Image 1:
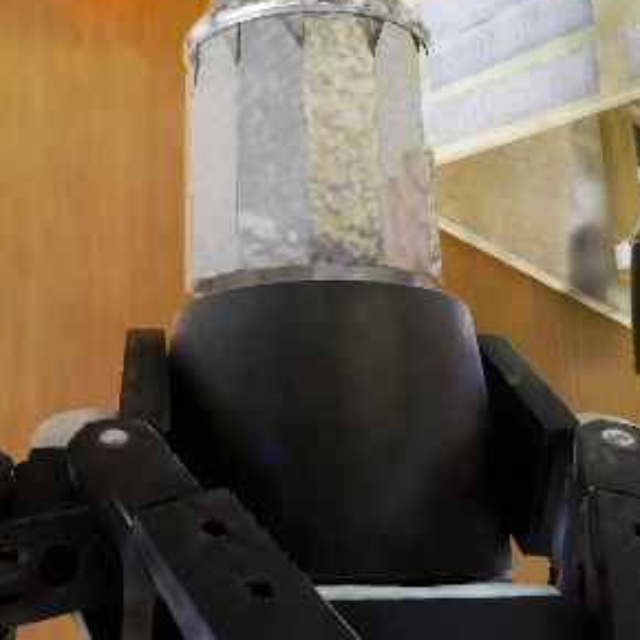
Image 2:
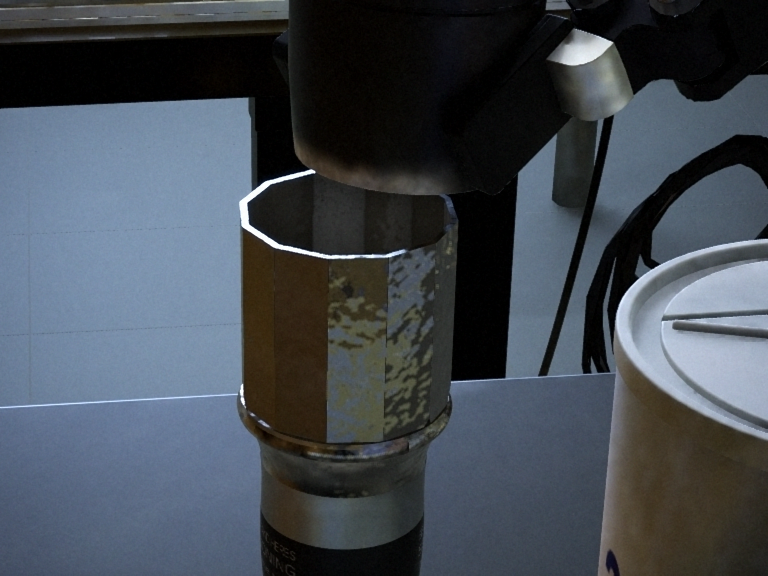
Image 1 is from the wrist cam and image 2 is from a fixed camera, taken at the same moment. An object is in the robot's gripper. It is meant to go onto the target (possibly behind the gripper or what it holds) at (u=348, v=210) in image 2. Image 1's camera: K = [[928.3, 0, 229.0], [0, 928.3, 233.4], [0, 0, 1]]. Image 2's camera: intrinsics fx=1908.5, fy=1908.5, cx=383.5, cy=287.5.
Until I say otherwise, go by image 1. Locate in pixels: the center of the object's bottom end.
(319, 314)

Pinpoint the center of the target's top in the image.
(312, 289)

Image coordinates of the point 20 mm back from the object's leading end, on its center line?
(323, 429)

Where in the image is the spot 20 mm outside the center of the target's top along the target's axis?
(316, 391)

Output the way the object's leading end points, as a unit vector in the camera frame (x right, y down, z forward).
[-0.01, -0.96, 0.29]

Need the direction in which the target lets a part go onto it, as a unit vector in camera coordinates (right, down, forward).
[-0.02, -0.97, 0.23]

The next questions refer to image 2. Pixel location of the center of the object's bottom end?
(403, 158)

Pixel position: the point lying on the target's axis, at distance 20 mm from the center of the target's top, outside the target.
(351, 129)

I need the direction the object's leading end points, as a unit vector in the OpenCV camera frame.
[-0.07, 0.91, 0.40]

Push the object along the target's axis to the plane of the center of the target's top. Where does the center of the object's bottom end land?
(402, 188)

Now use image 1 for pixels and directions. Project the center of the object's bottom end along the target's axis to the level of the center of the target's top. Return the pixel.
(317, 271)

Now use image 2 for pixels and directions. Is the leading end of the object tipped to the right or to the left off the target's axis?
left

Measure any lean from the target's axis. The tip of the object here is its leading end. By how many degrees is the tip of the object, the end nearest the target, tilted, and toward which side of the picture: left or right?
2° to the left

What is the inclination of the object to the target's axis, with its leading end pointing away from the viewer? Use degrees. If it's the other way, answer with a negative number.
-3

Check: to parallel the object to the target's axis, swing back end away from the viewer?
no

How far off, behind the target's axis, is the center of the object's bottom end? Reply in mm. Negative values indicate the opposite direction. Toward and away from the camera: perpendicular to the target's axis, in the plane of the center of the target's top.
13.6

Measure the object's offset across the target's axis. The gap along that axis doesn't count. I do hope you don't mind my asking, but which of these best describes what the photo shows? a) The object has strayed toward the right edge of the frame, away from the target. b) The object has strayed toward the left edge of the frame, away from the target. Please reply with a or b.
a

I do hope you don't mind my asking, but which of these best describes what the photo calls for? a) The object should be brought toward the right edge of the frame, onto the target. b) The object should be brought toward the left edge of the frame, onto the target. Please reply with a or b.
b

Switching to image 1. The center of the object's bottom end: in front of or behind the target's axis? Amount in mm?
18.3 mm in front

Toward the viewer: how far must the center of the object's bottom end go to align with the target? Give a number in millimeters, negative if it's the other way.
-18.3
